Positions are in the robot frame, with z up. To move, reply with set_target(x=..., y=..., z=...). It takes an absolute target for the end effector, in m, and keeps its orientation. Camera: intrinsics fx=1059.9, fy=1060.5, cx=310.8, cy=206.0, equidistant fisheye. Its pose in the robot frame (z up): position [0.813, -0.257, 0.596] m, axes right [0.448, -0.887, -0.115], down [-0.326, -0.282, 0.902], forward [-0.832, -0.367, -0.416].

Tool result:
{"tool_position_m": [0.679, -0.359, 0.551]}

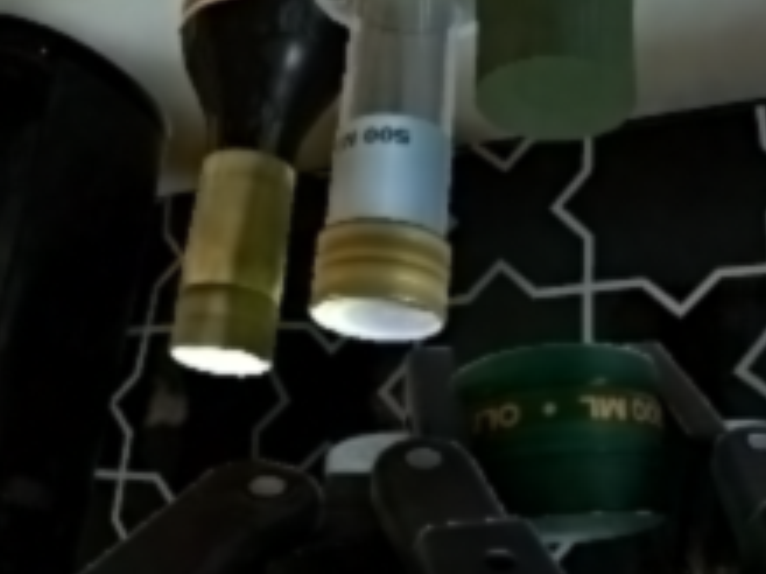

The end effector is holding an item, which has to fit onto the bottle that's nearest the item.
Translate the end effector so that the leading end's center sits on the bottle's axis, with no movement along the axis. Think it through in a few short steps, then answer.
Now at [0.679, -0.359, 0.551]
Move by [0.007, 0.006, 0.000]
x: 0.679 + 0.007 = 0.686
y: -0.359 + 0.006 = -0.353
z: 0.551 + 0.000 = 0.551
So: set_target(x=0.686, y=-0.353, z=0.551)
